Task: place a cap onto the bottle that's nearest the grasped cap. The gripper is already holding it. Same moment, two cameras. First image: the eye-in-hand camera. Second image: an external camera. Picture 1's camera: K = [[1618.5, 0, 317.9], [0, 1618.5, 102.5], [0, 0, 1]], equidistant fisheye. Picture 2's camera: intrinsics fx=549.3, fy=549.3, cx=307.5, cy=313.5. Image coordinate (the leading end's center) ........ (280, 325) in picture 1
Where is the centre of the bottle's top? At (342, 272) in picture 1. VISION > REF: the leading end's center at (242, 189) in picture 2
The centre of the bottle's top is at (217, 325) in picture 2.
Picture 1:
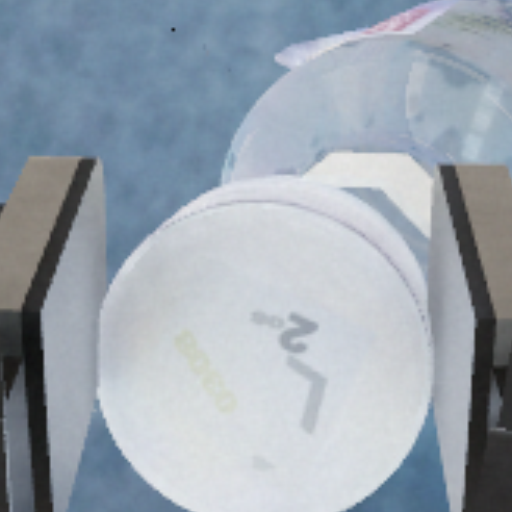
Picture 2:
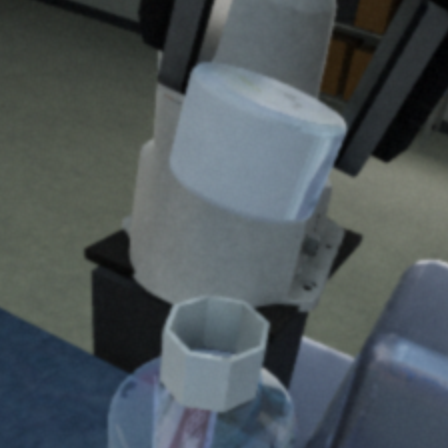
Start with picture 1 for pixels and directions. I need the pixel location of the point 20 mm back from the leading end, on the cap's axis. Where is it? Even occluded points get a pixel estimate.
(261, 366)

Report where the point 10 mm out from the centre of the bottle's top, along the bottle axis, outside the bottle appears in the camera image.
(326, 290)

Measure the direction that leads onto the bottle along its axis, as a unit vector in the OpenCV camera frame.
[0.22, -0.13, 0.97]

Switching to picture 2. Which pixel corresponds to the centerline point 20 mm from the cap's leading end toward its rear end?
(271, 100)

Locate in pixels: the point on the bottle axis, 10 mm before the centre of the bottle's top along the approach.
(222, 293)

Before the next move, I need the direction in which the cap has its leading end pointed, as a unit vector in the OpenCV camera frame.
[-0.36, 0.79, 0.50]

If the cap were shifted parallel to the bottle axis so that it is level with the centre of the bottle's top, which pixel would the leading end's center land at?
(223, 319)

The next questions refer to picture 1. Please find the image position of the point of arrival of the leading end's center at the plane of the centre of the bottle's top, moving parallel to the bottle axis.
(349, 252)

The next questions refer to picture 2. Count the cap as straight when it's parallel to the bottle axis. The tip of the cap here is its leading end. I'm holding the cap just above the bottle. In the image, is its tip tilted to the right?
No

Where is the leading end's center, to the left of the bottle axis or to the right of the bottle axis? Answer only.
Right

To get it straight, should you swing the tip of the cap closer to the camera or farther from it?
farther

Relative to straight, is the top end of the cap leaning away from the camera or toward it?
It leans 3.1 degrees away from the camera.

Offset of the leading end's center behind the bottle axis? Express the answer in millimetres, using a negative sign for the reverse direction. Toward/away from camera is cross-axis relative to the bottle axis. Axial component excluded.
+2.6

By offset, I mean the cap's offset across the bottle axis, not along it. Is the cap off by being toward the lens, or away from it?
Away from the lens, 2.6 mm.
